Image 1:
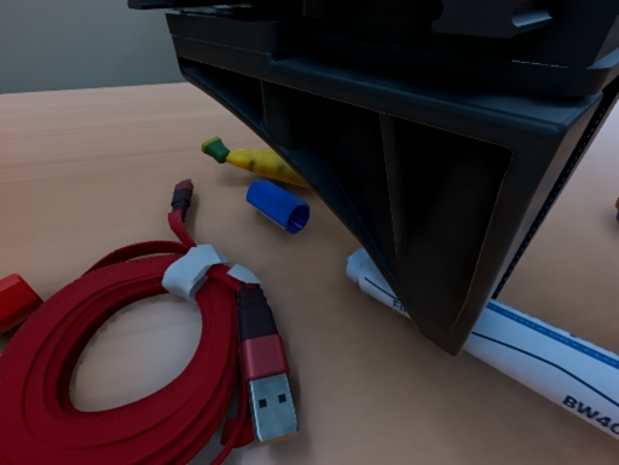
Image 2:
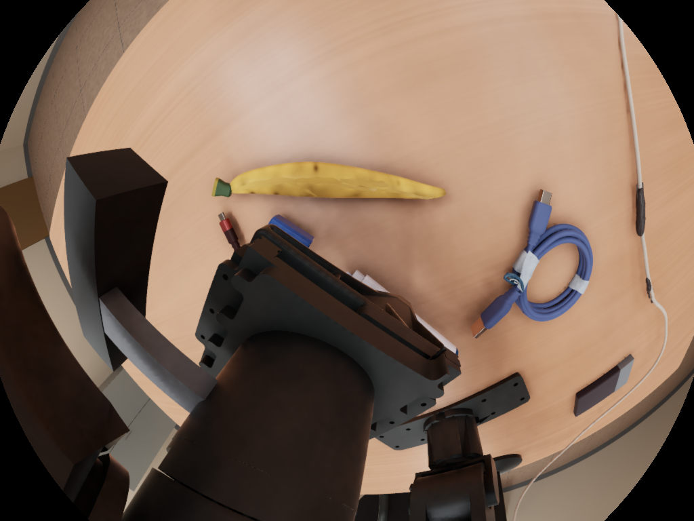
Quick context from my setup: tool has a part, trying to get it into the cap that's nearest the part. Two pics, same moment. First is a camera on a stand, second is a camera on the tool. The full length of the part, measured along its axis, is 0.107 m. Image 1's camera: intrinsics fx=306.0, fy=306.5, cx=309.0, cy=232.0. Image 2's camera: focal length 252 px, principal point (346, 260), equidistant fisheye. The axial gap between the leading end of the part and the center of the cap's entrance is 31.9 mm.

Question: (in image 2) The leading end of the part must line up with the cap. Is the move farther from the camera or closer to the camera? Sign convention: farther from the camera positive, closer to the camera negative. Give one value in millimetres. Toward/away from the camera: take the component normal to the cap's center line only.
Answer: -3
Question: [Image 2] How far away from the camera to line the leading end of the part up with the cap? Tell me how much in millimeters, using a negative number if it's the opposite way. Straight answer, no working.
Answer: -3
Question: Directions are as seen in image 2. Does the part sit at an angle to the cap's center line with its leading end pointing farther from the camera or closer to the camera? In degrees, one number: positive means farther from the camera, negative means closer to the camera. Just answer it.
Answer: 8
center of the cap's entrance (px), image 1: (298, 218)
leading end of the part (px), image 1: (347, 258)
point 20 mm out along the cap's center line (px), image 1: (329, 238)
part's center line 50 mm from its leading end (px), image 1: (466, 319)
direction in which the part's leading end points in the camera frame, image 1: [-0.68, -0.34, 0.65]
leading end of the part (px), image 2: (345, 272)
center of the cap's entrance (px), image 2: (307, 247)
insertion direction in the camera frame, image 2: [-0.83, -0.55, -0.11]
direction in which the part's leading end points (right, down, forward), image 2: [-0.78, -0.63, 0.04]
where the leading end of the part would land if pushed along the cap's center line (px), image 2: (308, 247)
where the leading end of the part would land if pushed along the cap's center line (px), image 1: (296, 224)
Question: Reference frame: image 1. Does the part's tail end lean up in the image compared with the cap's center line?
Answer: yes
